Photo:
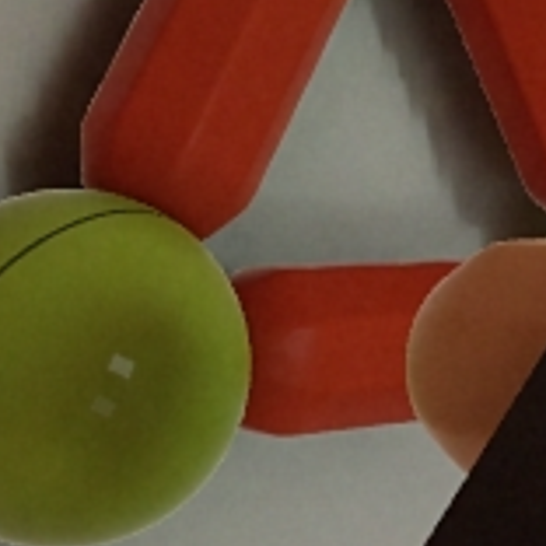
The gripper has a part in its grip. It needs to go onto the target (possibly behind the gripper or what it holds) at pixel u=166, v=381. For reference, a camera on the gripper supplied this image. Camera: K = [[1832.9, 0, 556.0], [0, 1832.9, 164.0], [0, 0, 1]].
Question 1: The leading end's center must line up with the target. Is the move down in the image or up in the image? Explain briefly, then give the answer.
Leading end at (252, 328), target at (166, 381)
Gap along the axis ≈ 16.3 mm
Pushed straight on, it lands at (146, 317)
Its miss has a component of 61.9 px up in the image
Scale that way ≈ 11.26 px/mm
Offset = 61.9 / 11.26 = 5.5 mm
So: down

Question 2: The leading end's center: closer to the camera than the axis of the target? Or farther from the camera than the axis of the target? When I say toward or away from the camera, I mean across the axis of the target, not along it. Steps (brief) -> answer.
Leading end at (252, 328), target at (166, 381)
Gap along the axis ≈ 16.3 mm
Pushed straight on, it lands at (146, 317)
Its miss has a component of 29.3 px closer to the camera
Scale that way ≈ 9.63 px/mm
Offset = 29.3 / 9.63 = 3.0 mm
So: closer

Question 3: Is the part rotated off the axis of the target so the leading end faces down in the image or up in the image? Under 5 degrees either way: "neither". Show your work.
Leading end at (252, 328)
30 mm back along its center line: (501, 361)
If it were straight, that would be at (496, 353)
The difference has a component of 7.9 px down in the image
At about 14.13 px/mm, that's 7.9 / 14.13 = 0.6 mm
Its rear end leans asin(0.6 / 30) = 1° that way, so its leading end points up in the image
So: neither
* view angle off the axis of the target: 33 degrees
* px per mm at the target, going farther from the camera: 9.5
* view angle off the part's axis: 36 degrees
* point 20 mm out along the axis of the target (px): (299, 401)
